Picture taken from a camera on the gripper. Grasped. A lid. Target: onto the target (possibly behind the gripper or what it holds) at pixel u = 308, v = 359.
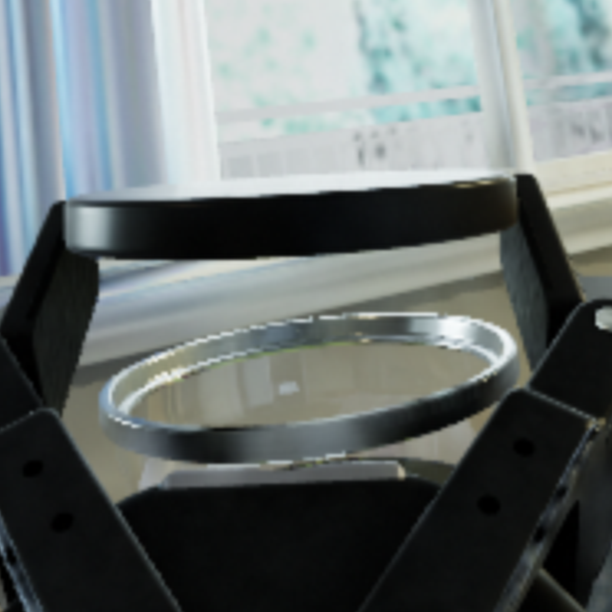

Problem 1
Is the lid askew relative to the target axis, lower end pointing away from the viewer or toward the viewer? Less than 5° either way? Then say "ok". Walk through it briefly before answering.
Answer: If it were straight, the lid would be seen about 84° from end-on
It's seen about 85° from end-on
Its top leans 85 - 84 = 1° away from the viewer, so its lower end points toward the viewer
So: ok
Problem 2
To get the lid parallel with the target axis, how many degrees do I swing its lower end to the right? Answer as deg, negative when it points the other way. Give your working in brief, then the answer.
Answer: Lower end at [293, 232]
10 mm back along its center line: [291, 177]
If it were straight, that would be at [287, 177]
The difference has a component of 3.4 px to the right
At about 5.37 px/mm, that's 3.4 / 5.37 = 0.6 mm
Its top leans asin(0.6 / 10) = 3° that way, so its lower end points to the left
So: 3
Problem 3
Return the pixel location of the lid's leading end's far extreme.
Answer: [291, 216]
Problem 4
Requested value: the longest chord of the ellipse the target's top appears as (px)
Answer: 420
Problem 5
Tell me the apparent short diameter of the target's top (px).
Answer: 105
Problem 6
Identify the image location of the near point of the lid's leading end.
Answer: [297, 258]
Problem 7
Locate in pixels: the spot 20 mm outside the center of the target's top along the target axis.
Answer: [295, 248]
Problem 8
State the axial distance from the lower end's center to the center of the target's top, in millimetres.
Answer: 23.4
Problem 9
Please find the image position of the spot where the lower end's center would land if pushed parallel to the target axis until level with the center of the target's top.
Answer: [308, 364]
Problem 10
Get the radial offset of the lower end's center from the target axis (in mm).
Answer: 3.3
